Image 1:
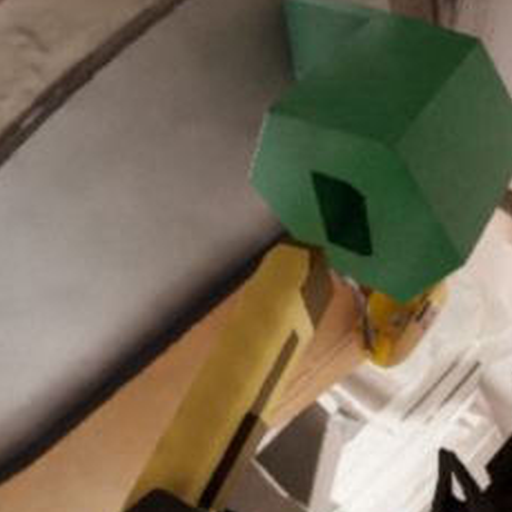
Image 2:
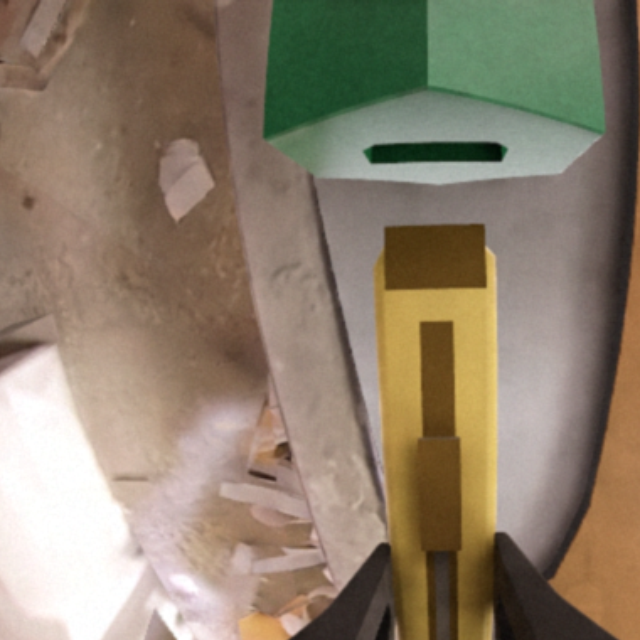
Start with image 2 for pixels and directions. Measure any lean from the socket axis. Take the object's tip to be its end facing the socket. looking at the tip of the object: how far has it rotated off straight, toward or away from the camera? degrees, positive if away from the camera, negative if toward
+11°
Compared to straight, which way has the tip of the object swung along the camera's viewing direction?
Away from the camera
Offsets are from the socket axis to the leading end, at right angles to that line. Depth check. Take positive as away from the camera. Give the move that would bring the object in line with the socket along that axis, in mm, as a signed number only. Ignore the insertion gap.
+1.6
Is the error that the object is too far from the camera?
No
